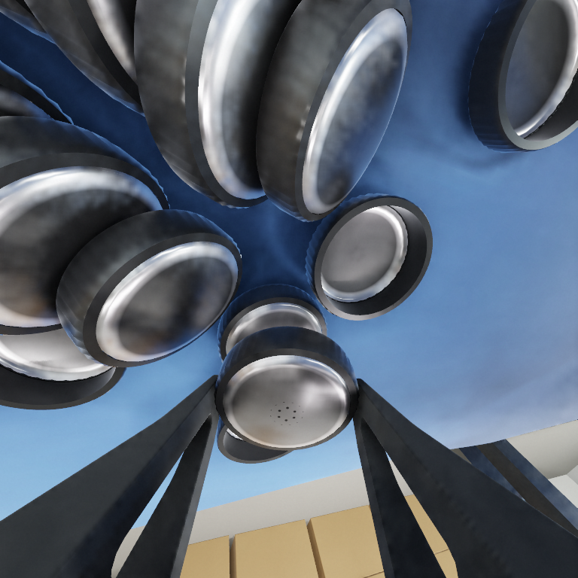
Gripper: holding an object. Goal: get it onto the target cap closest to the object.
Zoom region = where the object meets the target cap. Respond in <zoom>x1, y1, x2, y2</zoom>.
<zoom>190, 290, 410, 510</zoom>
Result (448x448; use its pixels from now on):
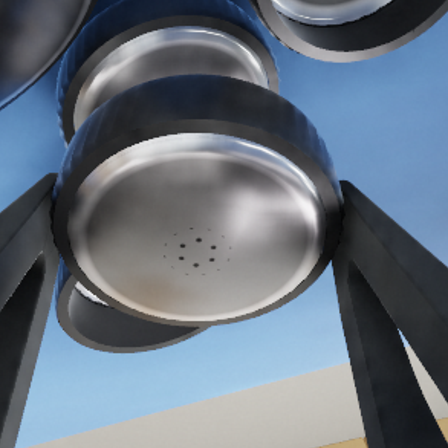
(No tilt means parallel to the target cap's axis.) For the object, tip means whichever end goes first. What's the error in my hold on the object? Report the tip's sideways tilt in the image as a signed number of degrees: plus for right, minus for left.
13°
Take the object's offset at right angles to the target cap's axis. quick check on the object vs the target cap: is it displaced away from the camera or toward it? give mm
away from the camera, 3.2 mm
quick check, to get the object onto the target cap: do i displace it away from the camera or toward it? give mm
toward the camera, 3.2 mm
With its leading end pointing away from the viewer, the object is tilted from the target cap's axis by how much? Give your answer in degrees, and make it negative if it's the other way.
6
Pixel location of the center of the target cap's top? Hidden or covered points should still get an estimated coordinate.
[178, 121]
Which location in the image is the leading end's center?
[197, 185]
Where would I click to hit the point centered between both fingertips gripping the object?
[197, 198]
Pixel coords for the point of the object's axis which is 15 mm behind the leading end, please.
[197, 246]
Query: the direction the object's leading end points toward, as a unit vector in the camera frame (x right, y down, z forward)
[-0.01, -0.40, 0.92]
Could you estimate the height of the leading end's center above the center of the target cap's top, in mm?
17.2 mm
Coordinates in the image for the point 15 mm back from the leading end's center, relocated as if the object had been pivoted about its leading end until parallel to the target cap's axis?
[216, 247]
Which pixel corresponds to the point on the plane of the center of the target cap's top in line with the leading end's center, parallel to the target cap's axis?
[181, 130]
